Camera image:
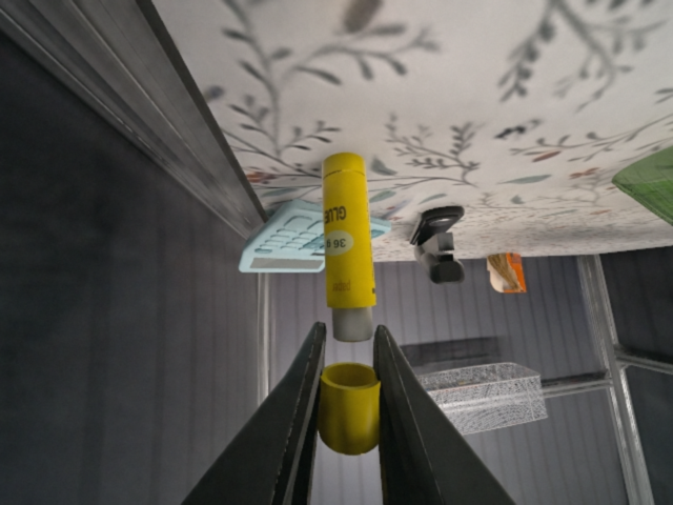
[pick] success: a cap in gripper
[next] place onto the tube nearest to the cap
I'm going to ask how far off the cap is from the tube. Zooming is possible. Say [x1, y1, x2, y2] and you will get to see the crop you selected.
[270, 300, 440, 470]
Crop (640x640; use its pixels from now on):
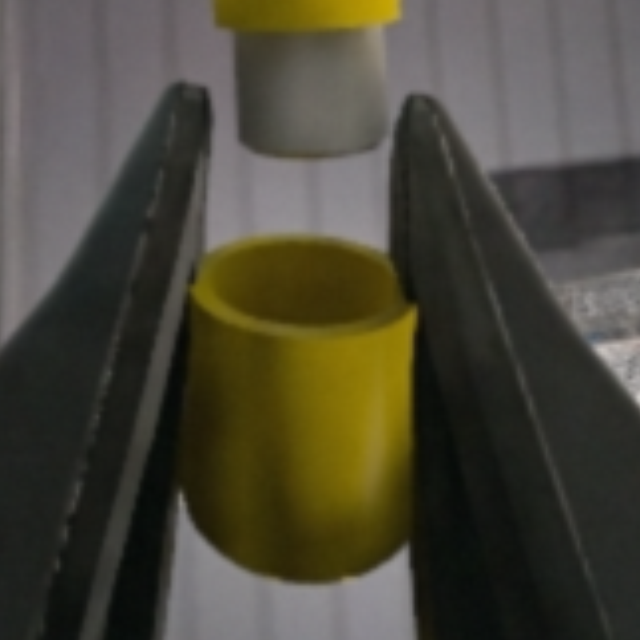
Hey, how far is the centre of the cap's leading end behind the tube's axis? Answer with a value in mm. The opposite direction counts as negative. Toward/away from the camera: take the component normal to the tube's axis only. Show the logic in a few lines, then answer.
Leading end at (302, 279), tube at (313, 141)
Gap along the axis ≈ 11.8 mm
Pushed straight on, it lands at (296, 169)
Its miss has a component of 26.6 px toward the viewer
Scale that way ≈ 2.13 px/mm
Offset = 26.6 / 2.13 = 12.5 mm
Final answer: -12.5
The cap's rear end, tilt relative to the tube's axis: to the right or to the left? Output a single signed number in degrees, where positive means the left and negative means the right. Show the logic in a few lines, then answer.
Leading end at (302, 279)
20 mm back along its center line: (300, 471)
If it were straight, that would be at (313, 475)
The difference has a component of 12.9 px to the left
At about 9.2 px/mm, that's 12.9 / 9.2 = 1.4 mm
Its rear end leans asin(1.4 / 20) = 4° that way, so its leading end points to the right
Final answer: 4
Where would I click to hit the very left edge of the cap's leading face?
(188, 274)
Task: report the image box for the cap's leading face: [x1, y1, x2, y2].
[187, 234, 420, 338]
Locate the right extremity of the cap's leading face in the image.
(418, 284)
